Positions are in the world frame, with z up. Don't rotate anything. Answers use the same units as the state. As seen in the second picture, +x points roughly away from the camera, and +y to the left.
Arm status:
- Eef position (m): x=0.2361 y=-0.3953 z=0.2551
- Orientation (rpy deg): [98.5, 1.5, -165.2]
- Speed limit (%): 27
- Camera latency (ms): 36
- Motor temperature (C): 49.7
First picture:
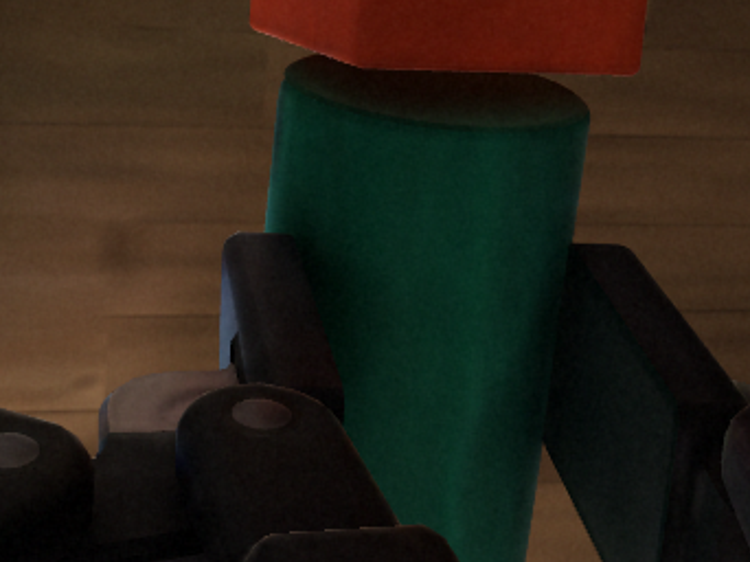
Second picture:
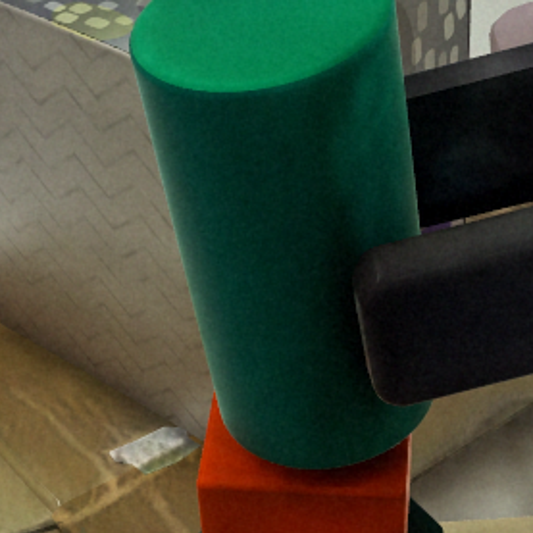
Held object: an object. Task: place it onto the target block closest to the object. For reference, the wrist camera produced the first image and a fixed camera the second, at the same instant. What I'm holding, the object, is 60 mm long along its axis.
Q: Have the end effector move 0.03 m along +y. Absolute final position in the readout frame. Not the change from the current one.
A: x=0.2361 y=-0.3653 z=0.2551
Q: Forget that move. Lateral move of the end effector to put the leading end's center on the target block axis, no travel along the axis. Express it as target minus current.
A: x=-0.0009 y=0.0027 z=0.0000
